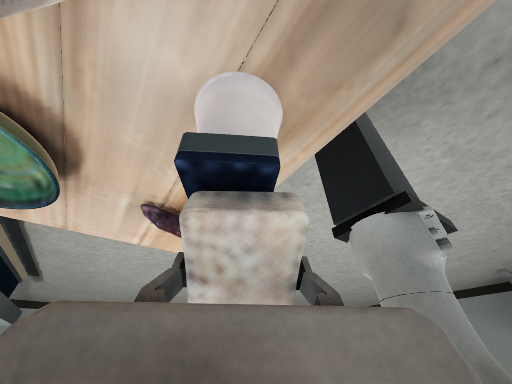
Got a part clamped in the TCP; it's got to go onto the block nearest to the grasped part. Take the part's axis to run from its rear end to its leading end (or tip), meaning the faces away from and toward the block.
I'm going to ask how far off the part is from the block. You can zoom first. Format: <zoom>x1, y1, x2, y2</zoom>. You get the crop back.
<zoom>110, 50, 400, 340</zoom>
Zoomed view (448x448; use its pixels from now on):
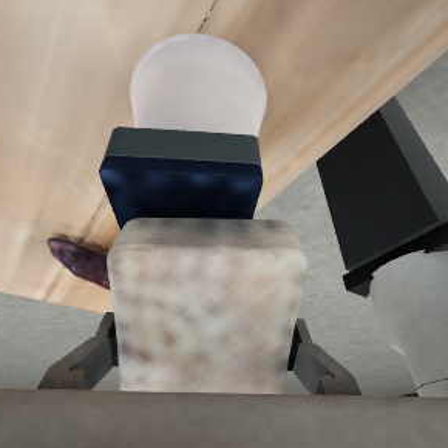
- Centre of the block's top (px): [187, 261]
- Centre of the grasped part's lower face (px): [204, 323]
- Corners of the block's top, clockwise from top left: [96, 170], [265, 176], [236, 309], [144, 308]
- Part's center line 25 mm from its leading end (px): [203, 365]
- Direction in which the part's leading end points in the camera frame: [-0.04, -0.43, 0.90]
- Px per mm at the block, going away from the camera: 1.0
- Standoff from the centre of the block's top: 29.5 mm
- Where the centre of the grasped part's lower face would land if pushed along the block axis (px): [206, 270]
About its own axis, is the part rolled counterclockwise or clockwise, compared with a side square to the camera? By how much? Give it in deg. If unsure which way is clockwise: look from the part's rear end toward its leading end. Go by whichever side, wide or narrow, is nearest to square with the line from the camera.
0°
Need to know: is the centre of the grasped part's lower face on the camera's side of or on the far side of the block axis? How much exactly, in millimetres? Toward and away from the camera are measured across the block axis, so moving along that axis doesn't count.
Far side, 9.8 mm
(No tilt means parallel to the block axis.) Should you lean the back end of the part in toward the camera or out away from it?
away
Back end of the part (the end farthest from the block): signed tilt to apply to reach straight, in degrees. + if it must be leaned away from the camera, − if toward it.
27°
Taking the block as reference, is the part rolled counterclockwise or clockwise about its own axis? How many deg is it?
0°
